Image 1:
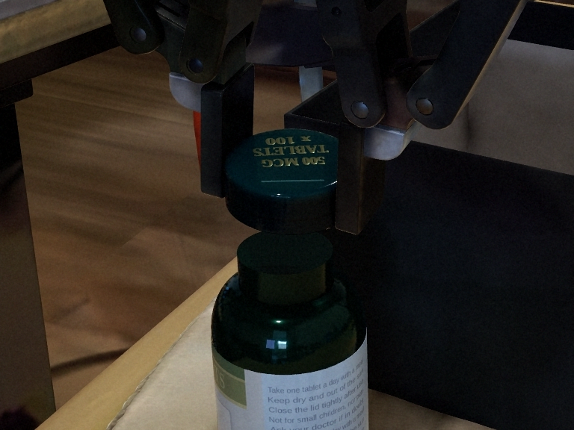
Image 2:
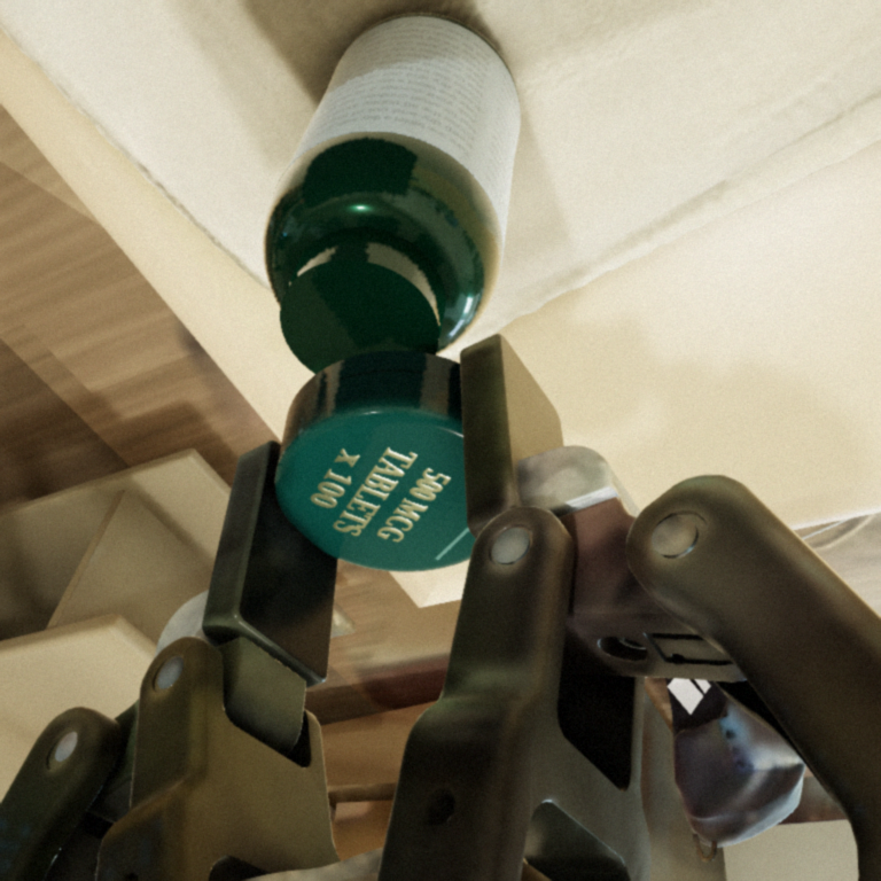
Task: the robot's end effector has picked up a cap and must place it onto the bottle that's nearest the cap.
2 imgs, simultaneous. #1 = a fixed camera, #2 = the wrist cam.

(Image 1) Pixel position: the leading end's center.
(291, 199)
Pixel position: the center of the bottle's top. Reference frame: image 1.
(284, 250)
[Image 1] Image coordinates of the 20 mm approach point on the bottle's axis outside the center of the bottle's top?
(282, 194)
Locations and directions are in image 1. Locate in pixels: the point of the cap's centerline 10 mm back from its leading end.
(291, 171)
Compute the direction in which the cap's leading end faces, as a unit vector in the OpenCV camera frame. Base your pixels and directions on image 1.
[0.01, 0.84, 0.54]
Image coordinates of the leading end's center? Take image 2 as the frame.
(403, 439)
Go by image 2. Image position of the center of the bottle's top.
(359, 329)
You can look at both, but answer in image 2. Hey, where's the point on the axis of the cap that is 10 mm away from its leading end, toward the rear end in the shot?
(399, 482)
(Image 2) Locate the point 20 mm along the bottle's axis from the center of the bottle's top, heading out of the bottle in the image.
(338, 399)
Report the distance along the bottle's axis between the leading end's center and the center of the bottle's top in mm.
24.2 mm
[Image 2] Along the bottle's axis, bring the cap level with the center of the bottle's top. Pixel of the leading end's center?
(421, 352)
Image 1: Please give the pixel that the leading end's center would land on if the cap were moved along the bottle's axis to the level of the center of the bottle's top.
(294, 269)
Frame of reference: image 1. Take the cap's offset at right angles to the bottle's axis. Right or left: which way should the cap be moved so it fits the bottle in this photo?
left
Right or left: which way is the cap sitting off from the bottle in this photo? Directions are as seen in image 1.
right
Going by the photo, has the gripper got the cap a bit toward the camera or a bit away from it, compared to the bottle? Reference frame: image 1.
A bit toward the camera, 12.2 mm.
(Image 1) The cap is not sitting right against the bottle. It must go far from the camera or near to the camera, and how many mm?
Far from the camera, by 12.2 mm.
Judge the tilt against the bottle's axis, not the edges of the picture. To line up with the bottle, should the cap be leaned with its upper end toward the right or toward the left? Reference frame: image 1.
Its upper end should be leaned toward the left.
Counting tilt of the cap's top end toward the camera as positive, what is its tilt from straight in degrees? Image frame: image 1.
5°
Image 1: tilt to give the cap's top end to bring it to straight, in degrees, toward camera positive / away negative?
-5°
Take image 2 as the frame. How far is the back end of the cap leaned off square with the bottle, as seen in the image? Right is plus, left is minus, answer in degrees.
5°
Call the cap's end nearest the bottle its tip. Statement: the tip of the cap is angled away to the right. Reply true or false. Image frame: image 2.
false
